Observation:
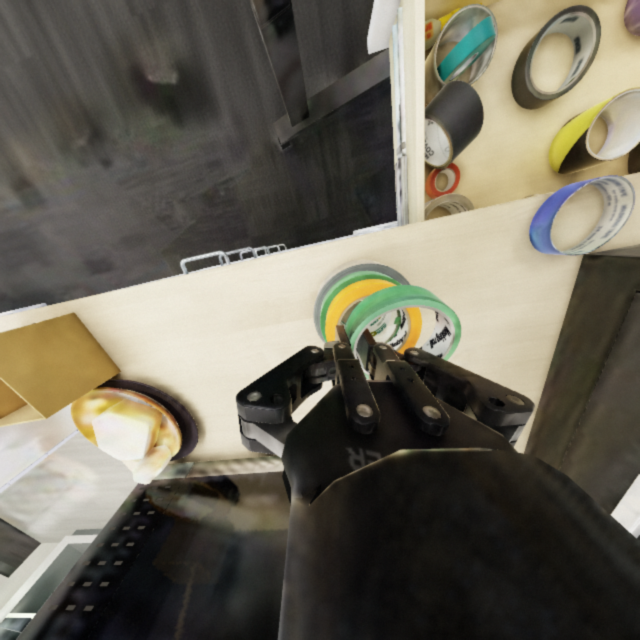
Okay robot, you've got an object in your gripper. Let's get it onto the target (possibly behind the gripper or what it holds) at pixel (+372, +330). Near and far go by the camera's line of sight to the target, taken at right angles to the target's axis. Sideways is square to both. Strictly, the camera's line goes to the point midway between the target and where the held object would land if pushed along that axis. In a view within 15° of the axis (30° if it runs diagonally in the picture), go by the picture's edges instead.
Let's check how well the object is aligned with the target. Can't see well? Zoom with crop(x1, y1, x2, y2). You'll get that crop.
crop(230, 180, 490, 440)
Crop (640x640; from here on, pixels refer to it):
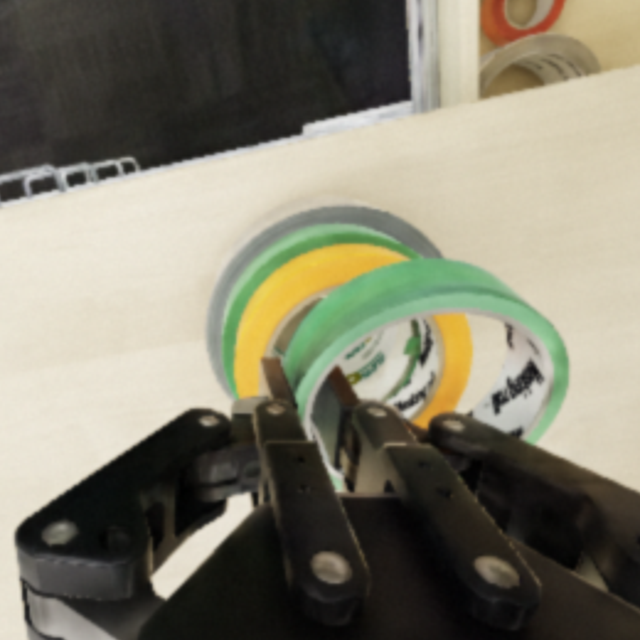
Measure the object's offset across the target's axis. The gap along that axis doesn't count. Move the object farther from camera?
Yes
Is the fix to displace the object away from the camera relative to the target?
Yes
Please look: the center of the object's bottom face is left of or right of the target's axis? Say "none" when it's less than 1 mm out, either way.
right
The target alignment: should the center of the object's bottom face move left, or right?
left
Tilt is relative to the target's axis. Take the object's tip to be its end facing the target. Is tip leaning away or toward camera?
toward
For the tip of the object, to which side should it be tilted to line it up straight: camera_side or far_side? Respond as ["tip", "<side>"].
["tip", "far_side"]
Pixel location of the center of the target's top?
(351, 371)
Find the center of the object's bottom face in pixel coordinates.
(400, 369)
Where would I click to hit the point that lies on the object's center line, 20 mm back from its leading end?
(419, 404)
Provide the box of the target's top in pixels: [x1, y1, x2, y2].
[234, 254, 472, 467]
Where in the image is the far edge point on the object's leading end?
(440, 441)
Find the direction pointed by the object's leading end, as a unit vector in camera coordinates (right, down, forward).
[-0.01, -0.55, 0.84]
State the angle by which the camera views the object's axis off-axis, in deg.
41 degrees
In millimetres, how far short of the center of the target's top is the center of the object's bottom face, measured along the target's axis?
29.0 mm
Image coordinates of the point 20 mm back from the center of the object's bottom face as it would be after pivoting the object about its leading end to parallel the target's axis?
(418, 395)
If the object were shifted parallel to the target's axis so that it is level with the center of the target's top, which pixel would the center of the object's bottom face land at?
(380, 340)
